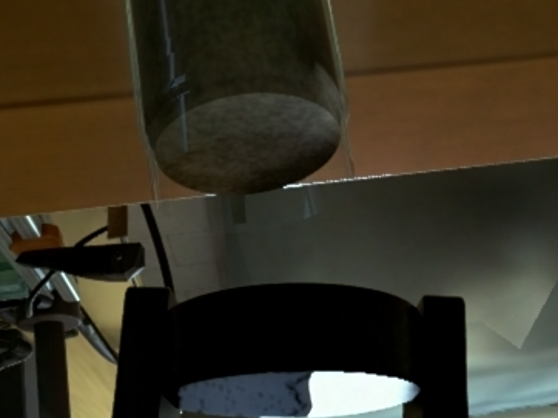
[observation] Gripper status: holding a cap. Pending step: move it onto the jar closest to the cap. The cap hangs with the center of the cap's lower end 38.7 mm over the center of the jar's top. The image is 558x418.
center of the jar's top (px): (249, 150)
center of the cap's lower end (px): (290, 324)
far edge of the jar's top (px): (256, 193)
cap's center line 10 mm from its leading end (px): (292, 381)
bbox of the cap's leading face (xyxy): [159, 281, 419, 355]
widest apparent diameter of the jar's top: 188 px
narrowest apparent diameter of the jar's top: 101 px
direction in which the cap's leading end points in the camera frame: [-0.03, -0.96, 0.26]
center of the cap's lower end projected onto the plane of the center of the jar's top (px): (260, 130)
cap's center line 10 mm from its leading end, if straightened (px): (299, 380)
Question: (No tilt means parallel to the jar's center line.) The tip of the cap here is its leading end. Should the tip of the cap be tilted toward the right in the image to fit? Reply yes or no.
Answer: no
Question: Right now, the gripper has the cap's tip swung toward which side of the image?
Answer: Right
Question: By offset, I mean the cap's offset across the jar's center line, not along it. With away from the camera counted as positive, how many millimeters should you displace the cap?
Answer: 6.5 mm
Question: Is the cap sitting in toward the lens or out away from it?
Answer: in
